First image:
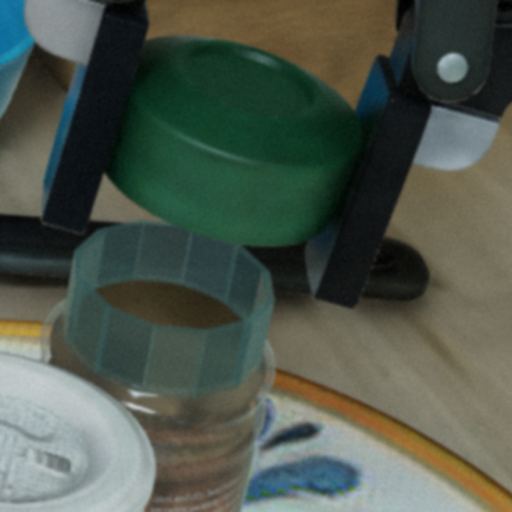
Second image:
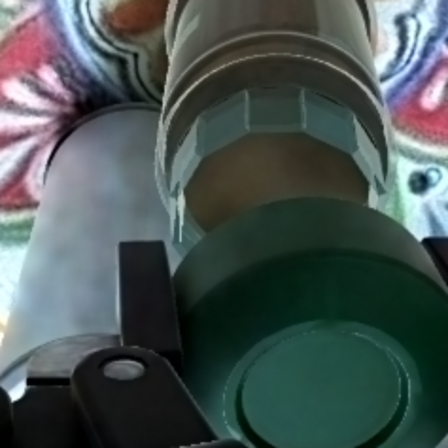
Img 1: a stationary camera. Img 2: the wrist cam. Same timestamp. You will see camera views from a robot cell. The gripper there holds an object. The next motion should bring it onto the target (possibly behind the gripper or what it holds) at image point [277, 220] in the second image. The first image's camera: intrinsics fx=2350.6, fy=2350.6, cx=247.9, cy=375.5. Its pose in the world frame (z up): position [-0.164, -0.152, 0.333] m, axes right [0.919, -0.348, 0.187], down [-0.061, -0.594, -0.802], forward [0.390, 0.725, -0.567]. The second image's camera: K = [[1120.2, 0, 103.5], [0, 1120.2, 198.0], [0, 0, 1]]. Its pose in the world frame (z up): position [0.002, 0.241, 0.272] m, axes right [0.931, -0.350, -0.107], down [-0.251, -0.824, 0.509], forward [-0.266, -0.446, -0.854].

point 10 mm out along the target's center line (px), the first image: x=185, y=225
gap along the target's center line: 21 mm
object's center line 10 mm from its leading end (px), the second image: x=311, y=360
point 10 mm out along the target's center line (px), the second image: x=279, y=255

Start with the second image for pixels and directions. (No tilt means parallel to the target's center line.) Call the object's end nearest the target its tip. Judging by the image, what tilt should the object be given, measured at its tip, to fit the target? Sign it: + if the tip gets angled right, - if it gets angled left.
6°

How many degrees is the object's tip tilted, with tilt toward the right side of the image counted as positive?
-6°
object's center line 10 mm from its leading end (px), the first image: x=232, y=126
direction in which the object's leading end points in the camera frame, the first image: [-0.29, 0.80, 0.52]
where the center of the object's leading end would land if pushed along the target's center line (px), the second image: x=294, y=237
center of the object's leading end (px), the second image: x=300, y=318
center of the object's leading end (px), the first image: x=215, y=179
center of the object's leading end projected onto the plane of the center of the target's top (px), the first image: x=192, y=287

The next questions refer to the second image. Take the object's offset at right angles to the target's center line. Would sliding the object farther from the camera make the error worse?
Yes

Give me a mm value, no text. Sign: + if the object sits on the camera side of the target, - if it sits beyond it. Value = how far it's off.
-3
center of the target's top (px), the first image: x=175, y=274
